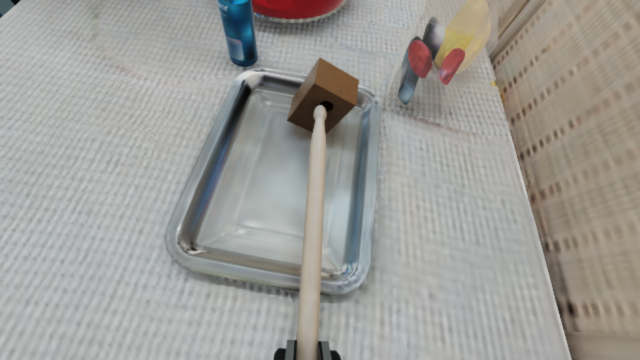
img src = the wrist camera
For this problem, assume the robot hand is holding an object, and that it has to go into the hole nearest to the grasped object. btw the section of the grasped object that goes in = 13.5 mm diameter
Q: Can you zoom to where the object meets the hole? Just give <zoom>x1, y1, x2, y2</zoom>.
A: <zoom>270, 60, 370, 160</zoom>
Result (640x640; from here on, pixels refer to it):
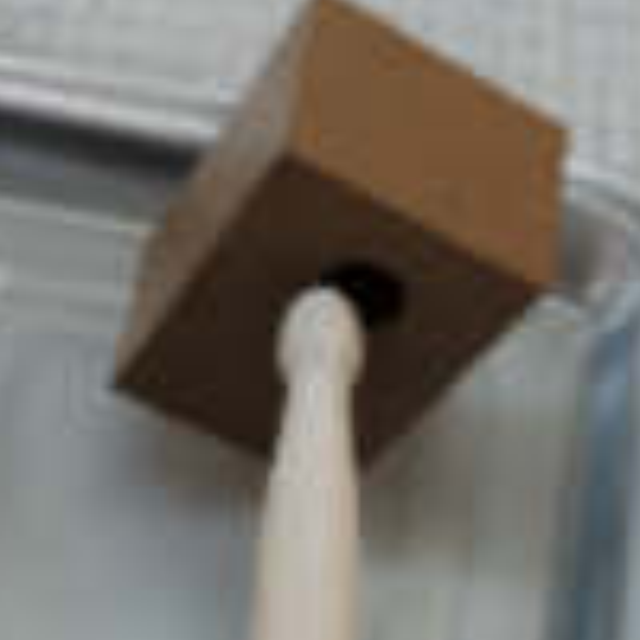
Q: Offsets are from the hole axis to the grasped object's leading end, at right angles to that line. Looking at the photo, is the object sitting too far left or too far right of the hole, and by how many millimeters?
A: Too far left, 6.2 mm
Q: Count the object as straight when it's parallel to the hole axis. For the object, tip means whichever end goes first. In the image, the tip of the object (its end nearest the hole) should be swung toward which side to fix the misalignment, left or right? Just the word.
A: right
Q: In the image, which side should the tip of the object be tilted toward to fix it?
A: Right
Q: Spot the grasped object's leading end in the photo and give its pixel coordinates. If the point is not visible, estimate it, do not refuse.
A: (323, 297)
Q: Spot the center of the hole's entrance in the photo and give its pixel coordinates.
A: (362, 294)
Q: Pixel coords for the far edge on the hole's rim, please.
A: (357, 324)
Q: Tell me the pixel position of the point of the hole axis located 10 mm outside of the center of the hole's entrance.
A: (354, 340)
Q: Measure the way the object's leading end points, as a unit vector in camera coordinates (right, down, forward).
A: [0.04, -0.90, 0.44]
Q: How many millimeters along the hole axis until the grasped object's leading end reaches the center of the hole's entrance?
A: 1.7 mm
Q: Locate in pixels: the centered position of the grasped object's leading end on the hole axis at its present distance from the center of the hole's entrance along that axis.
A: (361, 301)
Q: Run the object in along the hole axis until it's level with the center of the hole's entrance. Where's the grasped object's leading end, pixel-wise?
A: (325, 289)
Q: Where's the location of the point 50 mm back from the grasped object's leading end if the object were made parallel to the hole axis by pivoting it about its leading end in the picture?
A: (276, 547)
